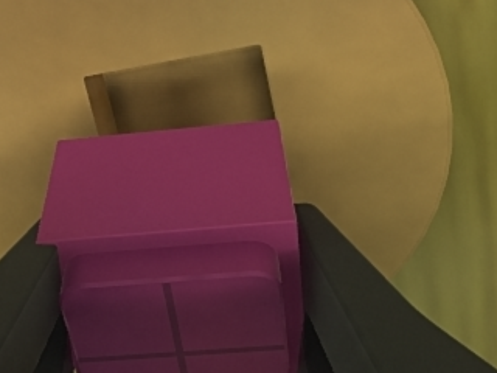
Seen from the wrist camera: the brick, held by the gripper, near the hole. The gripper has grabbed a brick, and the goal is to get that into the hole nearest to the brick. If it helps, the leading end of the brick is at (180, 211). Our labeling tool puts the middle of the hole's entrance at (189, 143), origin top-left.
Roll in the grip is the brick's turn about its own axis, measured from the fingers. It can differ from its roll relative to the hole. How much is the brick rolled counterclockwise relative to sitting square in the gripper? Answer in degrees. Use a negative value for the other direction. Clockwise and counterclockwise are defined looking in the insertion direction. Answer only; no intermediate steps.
6.5

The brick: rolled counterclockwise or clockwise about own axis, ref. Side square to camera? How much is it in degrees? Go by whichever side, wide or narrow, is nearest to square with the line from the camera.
counterclockwise, 7.3°

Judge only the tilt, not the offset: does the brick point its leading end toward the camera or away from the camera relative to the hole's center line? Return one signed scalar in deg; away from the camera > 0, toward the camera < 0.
-14.3

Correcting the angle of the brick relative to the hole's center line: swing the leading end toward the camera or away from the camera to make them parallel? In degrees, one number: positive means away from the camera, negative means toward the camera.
14.3

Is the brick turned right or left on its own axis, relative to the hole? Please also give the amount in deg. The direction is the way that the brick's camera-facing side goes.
right, 5.7°

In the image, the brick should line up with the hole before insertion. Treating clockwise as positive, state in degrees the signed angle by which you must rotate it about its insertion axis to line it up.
-5.7°

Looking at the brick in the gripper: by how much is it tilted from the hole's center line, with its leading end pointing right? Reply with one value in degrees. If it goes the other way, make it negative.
-5.6

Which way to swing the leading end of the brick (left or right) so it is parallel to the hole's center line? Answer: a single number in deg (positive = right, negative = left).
5.6
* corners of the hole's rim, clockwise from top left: (82, 76), (260, 43), (294, 208), (124, 233)
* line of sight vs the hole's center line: 25.4°
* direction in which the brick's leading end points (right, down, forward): [0.03, -0.51, 0.86]
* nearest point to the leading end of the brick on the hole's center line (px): (179, 214)
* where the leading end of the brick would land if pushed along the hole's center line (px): (189, 141)
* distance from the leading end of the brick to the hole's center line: 0.4 mm
